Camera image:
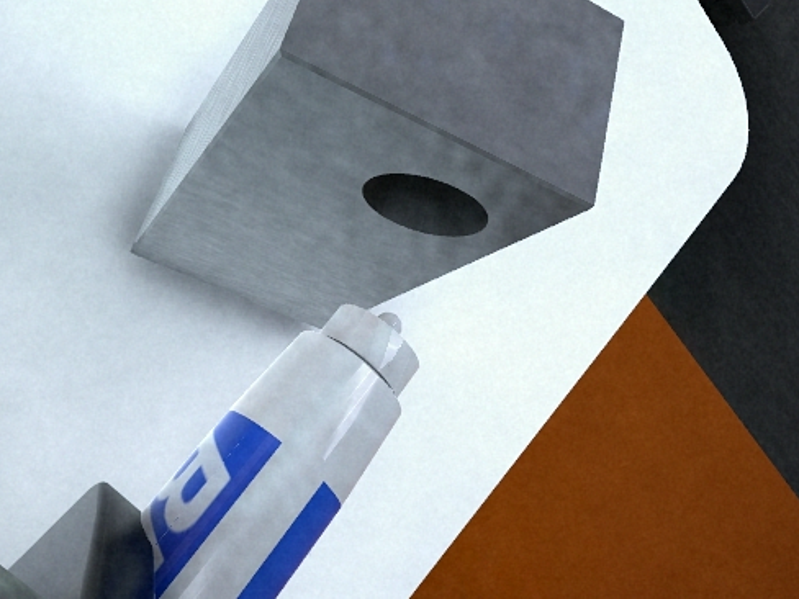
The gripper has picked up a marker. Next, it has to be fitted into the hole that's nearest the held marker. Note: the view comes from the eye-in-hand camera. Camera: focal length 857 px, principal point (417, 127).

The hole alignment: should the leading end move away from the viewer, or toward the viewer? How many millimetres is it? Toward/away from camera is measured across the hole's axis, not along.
away, 4.2 mm

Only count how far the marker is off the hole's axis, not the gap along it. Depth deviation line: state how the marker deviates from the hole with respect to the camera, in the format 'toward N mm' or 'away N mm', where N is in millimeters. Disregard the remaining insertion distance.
toward 4.2 mm

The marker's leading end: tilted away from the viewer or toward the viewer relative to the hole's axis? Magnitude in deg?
away, 4°

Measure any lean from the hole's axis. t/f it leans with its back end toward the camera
true

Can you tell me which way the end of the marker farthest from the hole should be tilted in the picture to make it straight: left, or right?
Right
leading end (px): (396, 315)
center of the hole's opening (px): (424, 206)
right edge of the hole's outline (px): (487, 224)
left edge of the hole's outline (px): (362, 189)
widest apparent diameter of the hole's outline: 130 px
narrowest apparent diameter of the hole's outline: 54 px
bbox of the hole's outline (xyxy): [362, 173, 488, 236]
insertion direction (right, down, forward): [0.25, -0.83, 0.50]

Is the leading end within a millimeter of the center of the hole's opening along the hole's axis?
no
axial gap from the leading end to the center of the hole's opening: 17.8 mm
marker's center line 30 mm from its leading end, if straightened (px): (326, 570)
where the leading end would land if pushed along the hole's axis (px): (429, 194)
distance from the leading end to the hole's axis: 4.2 mm
